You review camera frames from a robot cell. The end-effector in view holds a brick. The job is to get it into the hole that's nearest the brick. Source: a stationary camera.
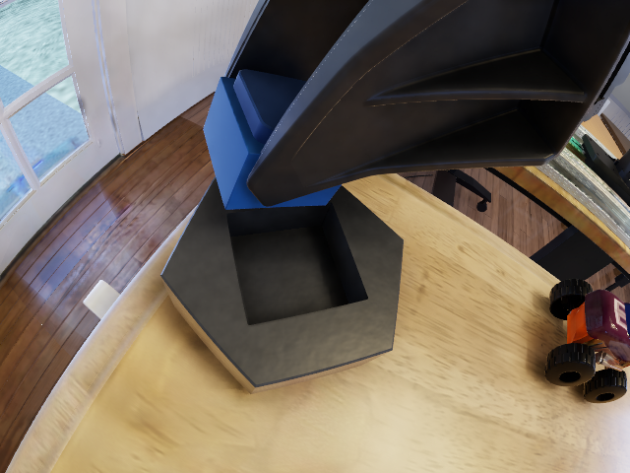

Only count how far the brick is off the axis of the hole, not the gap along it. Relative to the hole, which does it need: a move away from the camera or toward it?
toward

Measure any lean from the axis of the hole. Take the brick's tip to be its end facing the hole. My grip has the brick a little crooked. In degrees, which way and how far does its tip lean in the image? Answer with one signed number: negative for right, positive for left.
12.7°

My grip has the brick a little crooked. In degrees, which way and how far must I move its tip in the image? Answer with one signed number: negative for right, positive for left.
-12.7°

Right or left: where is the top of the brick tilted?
right

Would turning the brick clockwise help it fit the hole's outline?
Yes.

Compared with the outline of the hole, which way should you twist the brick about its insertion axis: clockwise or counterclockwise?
Twist it clockwise.

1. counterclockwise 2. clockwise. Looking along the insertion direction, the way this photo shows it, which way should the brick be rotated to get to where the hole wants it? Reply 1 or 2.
2

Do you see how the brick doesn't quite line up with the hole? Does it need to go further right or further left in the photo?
It needs to go further right.

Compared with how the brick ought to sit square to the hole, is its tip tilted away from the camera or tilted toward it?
Toward it
